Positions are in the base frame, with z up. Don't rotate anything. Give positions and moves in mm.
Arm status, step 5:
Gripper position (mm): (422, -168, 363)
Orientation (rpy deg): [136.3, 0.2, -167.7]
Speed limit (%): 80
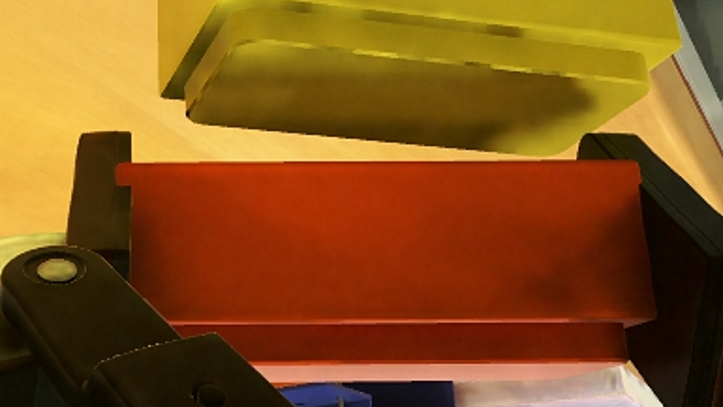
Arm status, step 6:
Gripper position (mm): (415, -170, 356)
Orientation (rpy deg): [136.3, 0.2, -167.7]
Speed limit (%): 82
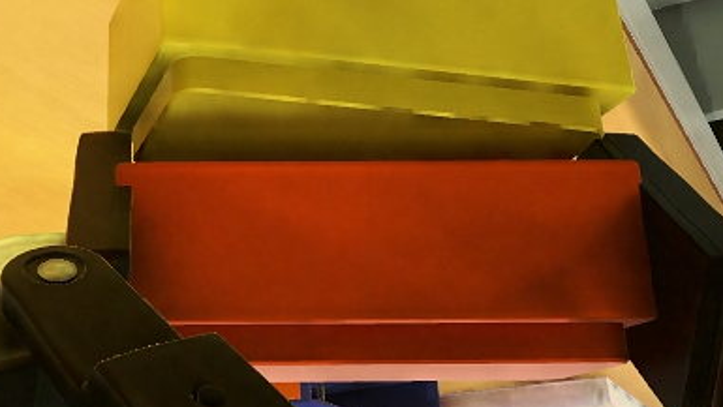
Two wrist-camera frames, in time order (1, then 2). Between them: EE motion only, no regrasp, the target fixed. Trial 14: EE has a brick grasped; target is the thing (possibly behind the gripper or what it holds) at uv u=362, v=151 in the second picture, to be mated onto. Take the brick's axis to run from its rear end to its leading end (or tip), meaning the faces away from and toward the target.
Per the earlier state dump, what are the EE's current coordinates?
(415, -170, 356)
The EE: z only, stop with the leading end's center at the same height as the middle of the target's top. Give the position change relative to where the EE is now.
(0, 0, -5)
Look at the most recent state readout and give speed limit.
82%
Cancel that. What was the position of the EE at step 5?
(422, -168, 363)
